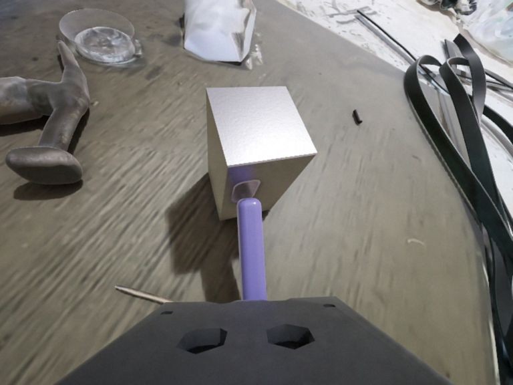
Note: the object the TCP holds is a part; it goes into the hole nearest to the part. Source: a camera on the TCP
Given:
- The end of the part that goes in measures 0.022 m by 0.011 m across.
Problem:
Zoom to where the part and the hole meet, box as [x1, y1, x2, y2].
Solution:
[190, 160, 350, 320]
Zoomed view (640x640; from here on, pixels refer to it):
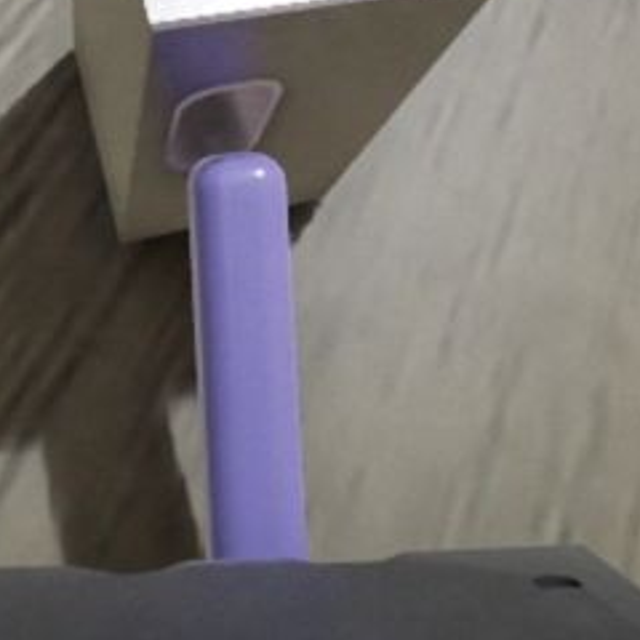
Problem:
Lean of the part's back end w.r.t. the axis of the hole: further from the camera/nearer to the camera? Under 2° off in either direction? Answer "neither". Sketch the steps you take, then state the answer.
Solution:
If it were straight, the part would be seen about 71° from end-on
It's seen about 89° from end-on
Its back end leans 89 - 71 = 18° further from the camera, so its leading end points nearer to the camera
Final answer: further
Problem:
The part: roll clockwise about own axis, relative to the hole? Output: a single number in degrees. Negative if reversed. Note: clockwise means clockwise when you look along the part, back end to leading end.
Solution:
-7
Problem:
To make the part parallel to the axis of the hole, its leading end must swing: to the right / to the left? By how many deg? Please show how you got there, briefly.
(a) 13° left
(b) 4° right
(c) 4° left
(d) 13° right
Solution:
Leading end at (231, 153)
30 mm back along its center line: (244, 392)
If it were straight, that would be at (302, 392)
The difference has a component of 58.6 px to the left
At about 8.37 px/mm, that's 58.6 / 8.37 = 7.0 mm
Its back end leans asin(7.0 / 30) = 13° that way, so its leading end points to the right
Final answer: a
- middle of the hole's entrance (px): (218, 129)
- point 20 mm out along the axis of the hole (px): (262, 277)
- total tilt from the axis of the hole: 23°
